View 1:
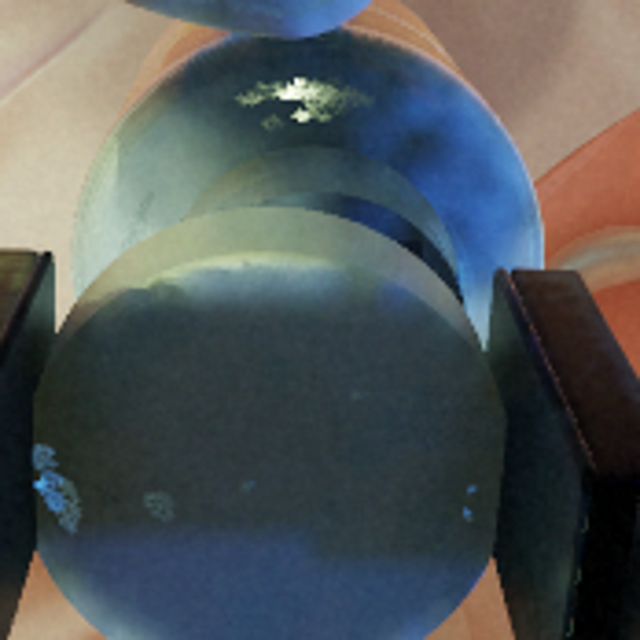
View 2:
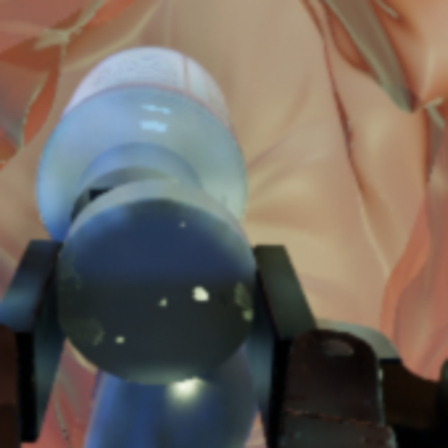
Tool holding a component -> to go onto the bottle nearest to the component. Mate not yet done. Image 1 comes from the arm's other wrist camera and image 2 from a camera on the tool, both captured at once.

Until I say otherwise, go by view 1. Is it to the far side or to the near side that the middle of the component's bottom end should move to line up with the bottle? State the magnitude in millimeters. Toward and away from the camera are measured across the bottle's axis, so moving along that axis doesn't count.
0.6 mm to the far side
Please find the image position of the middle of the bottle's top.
(315, 341)
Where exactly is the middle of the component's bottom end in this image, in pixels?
(268, 422)
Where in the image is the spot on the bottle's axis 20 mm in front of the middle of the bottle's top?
(323, 424)
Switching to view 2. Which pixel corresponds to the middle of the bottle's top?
(136, 230)
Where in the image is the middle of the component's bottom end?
(155, 272)
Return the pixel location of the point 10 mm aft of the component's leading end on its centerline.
(155, 294)
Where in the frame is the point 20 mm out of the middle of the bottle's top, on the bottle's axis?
(132, 270)
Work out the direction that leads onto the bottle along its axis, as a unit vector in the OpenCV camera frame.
[0.07, -0.40, 0.91]
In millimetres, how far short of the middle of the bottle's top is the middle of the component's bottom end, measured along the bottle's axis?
20.3 mm
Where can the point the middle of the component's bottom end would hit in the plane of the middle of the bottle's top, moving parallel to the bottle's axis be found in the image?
(157, 231)
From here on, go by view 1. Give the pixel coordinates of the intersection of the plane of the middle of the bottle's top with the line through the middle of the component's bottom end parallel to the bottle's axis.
(268, 337)
